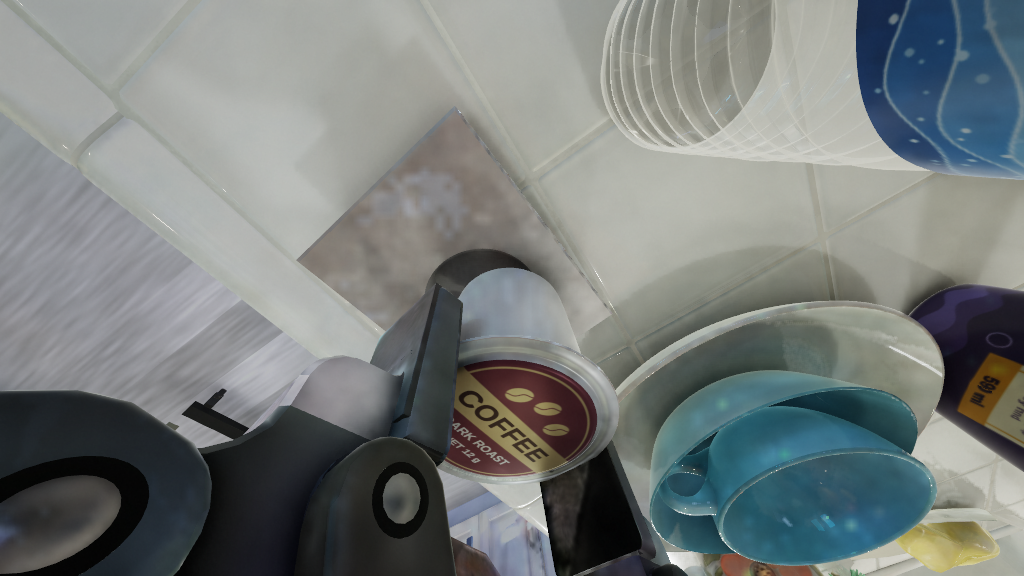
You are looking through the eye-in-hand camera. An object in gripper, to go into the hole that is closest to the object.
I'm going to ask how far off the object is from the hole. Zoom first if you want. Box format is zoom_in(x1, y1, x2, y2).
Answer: zoom_in(390, 190, 680, 480)
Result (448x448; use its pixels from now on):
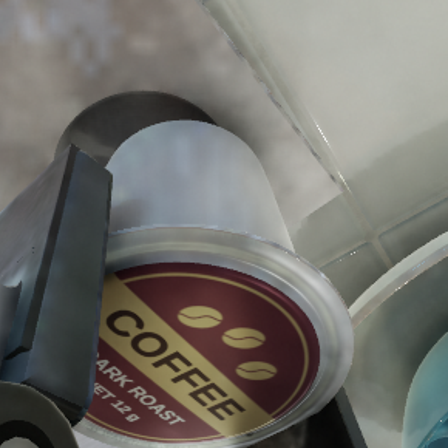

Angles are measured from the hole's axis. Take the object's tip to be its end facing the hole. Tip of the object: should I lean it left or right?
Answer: Left.

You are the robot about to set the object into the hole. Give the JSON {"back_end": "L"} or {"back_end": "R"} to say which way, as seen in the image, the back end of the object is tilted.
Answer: {"back_end": "L"}

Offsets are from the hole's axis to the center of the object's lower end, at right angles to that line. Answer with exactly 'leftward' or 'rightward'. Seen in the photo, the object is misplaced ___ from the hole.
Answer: rightward

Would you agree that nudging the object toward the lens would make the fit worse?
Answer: No

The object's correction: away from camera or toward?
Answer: Toward the camera.

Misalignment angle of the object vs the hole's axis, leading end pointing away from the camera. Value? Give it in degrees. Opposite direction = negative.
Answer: -3

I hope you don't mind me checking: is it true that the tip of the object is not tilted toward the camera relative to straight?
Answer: No
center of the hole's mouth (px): x=144, y=175
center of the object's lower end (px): x=184, y=189
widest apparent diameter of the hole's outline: 180 px
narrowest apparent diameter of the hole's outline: 156 px
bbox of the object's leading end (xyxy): [104, 117, 264, 251]
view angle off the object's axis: 34°
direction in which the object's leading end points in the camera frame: [0.00, -0.49, 0.87]
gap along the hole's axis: 2 mm
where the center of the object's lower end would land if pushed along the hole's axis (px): x=183, y=185
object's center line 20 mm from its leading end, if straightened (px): x=192, y=242
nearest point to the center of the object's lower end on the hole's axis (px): x=144, y=180
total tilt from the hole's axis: 6°
